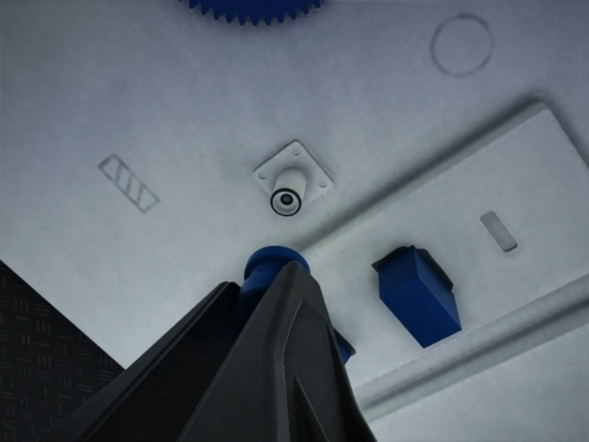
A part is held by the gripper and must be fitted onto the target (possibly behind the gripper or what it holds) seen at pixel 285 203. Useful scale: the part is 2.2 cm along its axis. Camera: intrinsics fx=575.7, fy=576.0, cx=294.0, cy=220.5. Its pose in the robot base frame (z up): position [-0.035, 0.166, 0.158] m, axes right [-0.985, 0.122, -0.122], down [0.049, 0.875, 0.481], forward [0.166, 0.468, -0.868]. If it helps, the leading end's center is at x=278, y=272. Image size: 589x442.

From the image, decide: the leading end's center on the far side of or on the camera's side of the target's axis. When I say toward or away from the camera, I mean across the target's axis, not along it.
Far side
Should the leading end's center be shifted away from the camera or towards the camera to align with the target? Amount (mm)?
Towards, 1.5 mm
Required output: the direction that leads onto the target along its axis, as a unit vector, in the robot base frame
[0.00, 0.00, -1.00]
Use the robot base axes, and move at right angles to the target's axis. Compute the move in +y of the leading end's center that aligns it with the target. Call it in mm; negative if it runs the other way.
-2.4
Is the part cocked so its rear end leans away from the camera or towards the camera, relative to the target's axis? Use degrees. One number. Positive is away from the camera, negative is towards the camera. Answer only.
1
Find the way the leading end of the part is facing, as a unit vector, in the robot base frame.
[-0.01, -0.01, -1.00]
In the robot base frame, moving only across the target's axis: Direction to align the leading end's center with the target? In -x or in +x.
+x
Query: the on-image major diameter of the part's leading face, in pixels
66 px
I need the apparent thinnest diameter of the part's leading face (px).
53 px
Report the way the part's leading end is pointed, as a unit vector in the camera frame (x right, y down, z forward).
[0.13, -0.49, 0.86]
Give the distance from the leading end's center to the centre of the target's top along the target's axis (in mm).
29.4 mm
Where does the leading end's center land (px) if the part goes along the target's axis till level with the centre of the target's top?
x=294, y=210
